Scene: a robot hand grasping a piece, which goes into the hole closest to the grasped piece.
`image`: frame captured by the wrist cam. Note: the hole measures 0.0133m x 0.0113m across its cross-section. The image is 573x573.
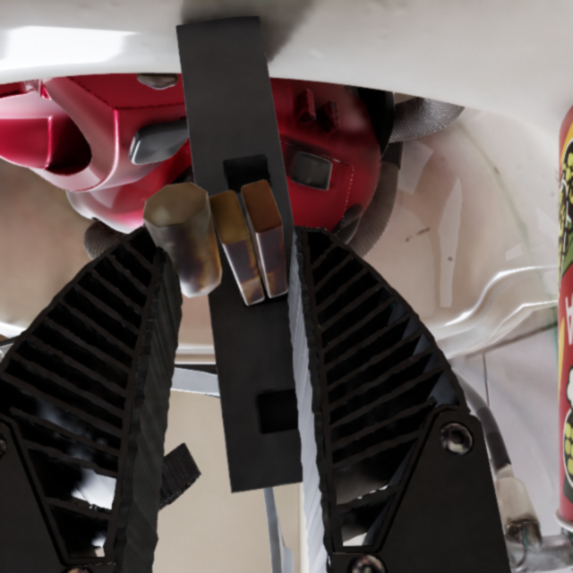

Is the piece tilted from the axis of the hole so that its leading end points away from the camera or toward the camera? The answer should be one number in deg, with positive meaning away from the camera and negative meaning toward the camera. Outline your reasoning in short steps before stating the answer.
If it were straight, the piece would be seen about 16° from end-on
It's seen about 15° from end-on
Its tail end leans 16 - 15 = 1° toward the camera, so its leading end points away from the camera
Answer: +1

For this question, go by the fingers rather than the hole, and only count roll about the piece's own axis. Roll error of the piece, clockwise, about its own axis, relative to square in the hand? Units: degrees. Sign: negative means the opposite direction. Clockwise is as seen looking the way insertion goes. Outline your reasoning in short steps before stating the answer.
Across its leading end, its midline runs from [241, 290] to [282, 276]
Square in the fingers, that would run from [240, 284] to [283, 283]
So it's rolled about 18° counterclockwise
Answer: -18

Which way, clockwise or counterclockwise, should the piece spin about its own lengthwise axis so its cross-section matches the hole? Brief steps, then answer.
Across its leading end, its midline runs from [241, 290] to [282, 276]
Matched to the hole, that would run from [240, 286] to [283, 280]
So it's rolled about 10° counterclockwise
Answer: Clockwise

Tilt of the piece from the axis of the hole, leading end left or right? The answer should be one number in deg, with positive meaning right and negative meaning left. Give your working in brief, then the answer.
Leading end at [261, 283]
50 mm back along its center line: [247, 216]
If it were straight, that would be at [242, 213]
The difference has a component of 3.7 px right
At about 5.24 px/mm, that's 3.7 / 5.24 = 0.7 mm
Its tail end leans asin(0.7 / 50) = 1° that way, so its leading end points left
Answer: -1

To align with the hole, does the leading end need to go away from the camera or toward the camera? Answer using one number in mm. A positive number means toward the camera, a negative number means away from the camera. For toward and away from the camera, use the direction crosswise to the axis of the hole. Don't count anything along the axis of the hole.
-0.1

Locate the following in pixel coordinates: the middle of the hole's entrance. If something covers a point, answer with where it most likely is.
[263, 284]

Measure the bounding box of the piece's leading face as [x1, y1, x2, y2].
[235, 260, 288, 307]

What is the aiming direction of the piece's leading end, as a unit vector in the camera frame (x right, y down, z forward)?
[0.01, 0.25, 0.97]

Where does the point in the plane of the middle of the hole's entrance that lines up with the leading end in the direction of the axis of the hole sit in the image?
[262, 285]

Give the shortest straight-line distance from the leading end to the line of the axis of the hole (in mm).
0.3
